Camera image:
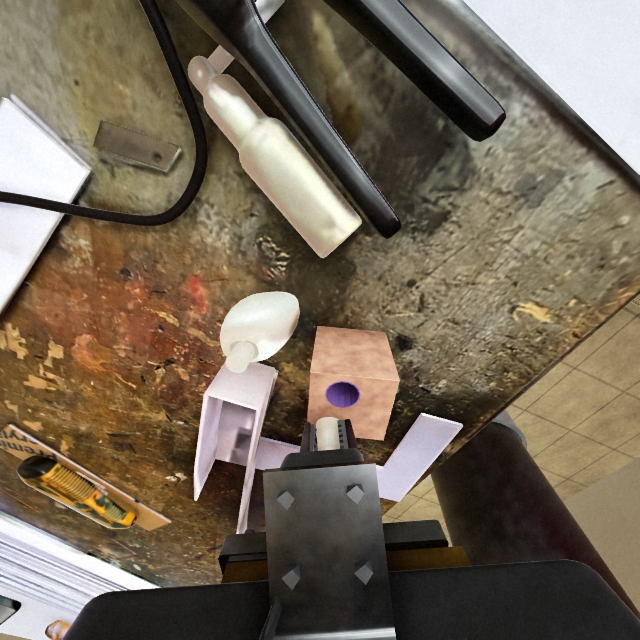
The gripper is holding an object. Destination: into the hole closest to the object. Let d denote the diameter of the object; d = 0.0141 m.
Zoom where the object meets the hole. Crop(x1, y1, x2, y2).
crop(280, 350, 400, 470)
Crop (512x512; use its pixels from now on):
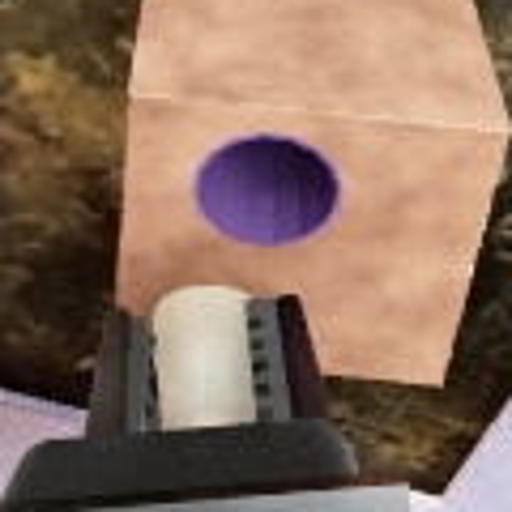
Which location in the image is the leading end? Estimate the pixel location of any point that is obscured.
(205, 311)
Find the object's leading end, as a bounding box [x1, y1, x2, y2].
[153, 285, 258, 336]
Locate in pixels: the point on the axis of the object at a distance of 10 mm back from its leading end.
(209, 384)
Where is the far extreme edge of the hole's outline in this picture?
(265, 242)
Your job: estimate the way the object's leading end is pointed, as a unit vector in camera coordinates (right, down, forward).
[-0.03, -0.66, 0.75]
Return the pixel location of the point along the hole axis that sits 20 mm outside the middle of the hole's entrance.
(268, 305)
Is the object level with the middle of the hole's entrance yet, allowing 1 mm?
no
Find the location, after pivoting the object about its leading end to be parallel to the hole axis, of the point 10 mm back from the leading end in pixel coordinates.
(202, 374)
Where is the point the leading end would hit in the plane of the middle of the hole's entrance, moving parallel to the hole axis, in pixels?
(208, 248)
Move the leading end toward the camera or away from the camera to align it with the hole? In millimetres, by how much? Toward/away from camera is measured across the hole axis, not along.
toward, 11.4 mm
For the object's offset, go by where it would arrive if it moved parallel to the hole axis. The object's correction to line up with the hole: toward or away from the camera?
Toward
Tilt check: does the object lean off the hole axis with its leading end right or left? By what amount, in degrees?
left, 5°
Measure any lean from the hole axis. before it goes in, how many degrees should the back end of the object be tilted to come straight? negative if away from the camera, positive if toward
+14°
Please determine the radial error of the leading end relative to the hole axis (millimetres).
14.0 mm
